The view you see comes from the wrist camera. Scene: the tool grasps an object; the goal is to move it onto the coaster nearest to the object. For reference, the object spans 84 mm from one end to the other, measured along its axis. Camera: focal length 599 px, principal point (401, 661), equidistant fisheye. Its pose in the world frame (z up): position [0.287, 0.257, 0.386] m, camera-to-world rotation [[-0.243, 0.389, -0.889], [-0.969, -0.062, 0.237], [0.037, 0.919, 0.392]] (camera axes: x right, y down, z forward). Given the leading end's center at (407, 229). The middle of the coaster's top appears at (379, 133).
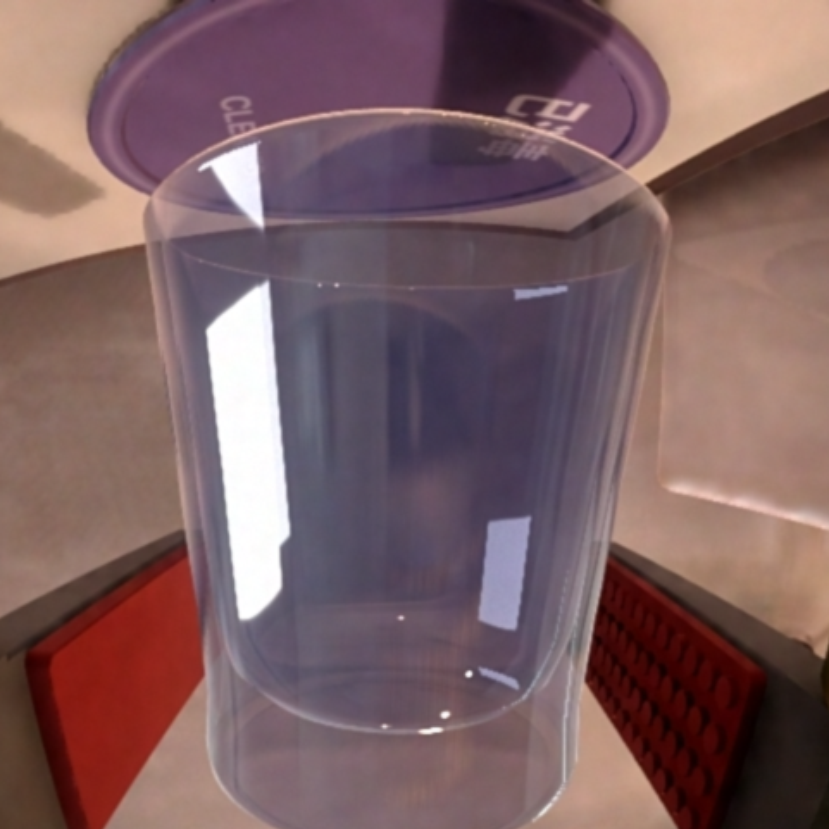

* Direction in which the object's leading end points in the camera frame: [0.03, -0.93, -0.37]
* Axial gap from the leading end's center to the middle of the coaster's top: 19 mm
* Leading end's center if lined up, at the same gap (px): (383, 237)
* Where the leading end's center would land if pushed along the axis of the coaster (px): (402, 122)
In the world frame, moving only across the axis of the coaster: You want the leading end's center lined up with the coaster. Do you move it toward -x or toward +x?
-x
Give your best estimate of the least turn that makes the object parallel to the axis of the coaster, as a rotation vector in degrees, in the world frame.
[4, -2, 0]
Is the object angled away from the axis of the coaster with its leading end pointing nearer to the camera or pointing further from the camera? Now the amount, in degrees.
1.3° further
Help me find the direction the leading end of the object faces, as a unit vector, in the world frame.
[-0.04, -0.06, -1.00]
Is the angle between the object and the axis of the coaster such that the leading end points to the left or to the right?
Right
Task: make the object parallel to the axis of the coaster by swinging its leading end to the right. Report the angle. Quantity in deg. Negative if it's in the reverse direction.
-4.0
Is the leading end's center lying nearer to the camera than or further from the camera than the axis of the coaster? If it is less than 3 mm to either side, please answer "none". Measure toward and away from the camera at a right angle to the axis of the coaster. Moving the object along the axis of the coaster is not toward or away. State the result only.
Nearer
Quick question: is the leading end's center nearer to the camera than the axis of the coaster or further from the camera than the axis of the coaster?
Nearer
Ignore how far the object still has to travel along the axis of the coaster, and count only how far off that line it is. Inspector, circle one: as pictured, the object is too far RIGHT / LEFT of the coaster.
Right
